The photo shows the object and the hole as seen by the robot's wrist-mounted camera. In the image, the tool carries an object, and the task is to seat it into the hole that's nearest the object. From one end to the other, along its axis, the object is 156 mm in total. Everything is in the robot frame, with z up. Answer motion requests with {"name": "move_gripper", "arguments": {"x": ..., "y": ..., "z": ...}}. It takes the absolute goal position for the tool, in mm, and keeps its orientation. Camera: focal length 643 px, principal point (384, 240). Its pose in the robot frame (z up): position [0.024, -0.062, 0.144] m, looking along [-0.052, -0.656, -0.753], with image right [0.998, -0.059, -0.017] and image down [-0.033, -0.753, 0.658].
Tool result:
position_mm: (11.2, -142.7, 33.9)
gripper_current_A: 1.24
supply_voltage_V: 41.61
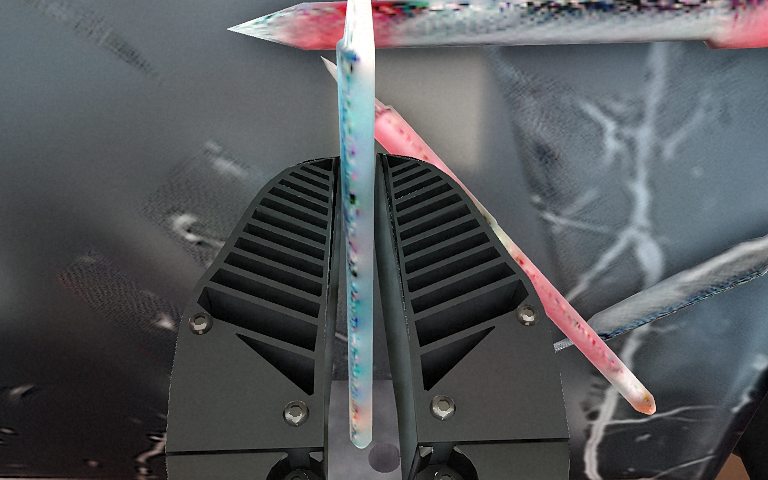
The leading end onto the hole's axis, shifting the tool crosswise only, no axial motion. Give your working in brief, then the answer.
Now at (11.2, -142.7, 33.9)
Move by (7.1, -0.1, -0.4)
x: 11.2 + 7.1 = 18.3
y: -142.7 - 0.1 = -142.8
z: 33.9 - 0.4 = 33.5
Answer: {"name": "move_gripper", "arguments": {"x": 18.3, "y": -142.8, "z": 33.5}}
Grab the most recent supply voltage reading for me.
41.61 V
